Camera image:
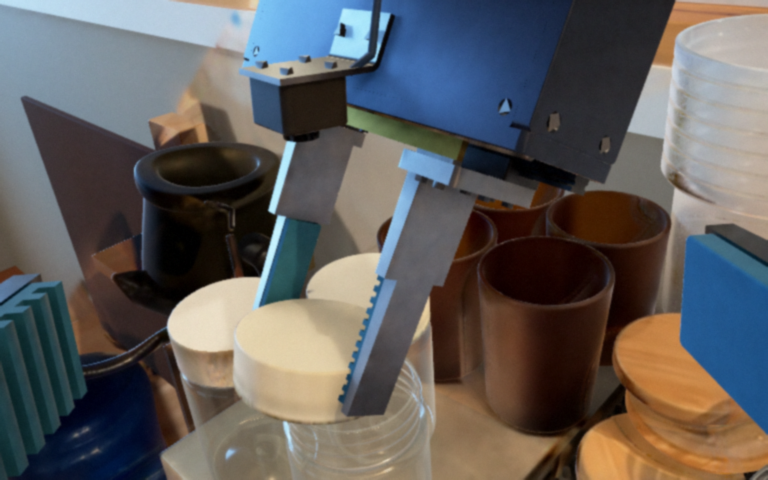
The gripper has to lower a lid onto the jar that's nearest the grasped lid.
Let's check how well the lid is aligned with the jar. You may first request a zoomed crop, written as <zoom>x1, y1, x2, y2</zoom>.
<zoom>80, 120, 440, 480</zoom>
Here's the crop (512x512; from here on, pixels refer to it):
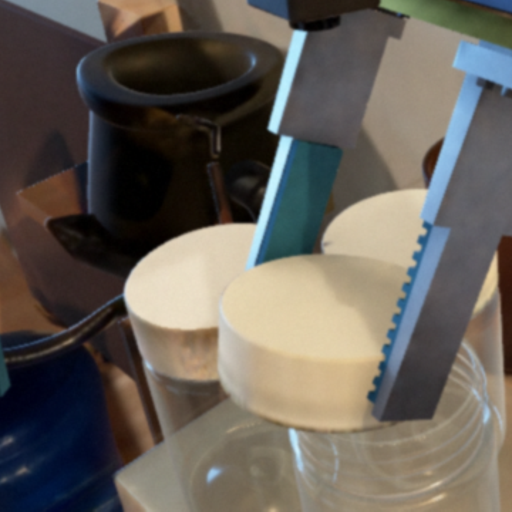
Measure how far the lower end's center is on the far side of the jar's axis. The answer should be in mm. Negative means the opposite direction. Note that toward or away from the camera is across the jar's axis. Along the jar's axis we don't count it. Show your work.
Lower end at [333, 368], jar at [385, 374]
Gap along the axis ≈ 13.8 mm
Pushed straight on, it lands at [339, 405]
Its miss has a component of 22.7 px towards the camera
Scale that way ≈ 2.42 px/mm
Offset = 22.7 / 2.42 = 9.4 mm
=> -9.4
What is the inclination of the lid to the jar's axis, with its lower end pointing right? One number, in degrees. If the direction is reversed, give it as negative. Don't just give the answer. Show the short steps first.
Lower end at [333, 368]
20 mm back along its center line: [337, 302]
If it were straight, that would be at [323, 309]
The difference has a component of 14.5 px right
At about 3.83 px/mm, that's 14.5 / 3.83 = 3.8 mm
Its top leans asin(3.8 / 20) = 11° that way, so its lower end points left
=> -11
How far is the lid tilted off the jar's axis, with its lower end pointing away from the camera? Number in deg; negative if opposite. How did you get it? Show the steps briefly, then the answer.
Lower end at [333, 368]
20 mm back along its center line: [337, 302]
If it were straight, that would be at [323, 309]
The difference has a component of 7.5 px away from the camera
At about 2.31 px/mm, that's 7.5 / 2.31 = 3.2 mm
Its top leans asin(3.2 / 20) = 9° that way, so its lower end points towards the camera
=> -9
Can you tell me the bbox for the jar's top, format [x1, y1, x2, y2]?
[289, 314, 481, 447]
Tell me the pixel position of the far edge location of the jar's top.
[374, 315]
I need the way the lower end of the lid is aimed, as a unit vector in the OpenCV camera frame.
[-0.09, 0.94, 0.32]
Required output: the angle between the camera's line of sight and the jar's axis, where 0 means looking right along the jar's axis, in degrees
48
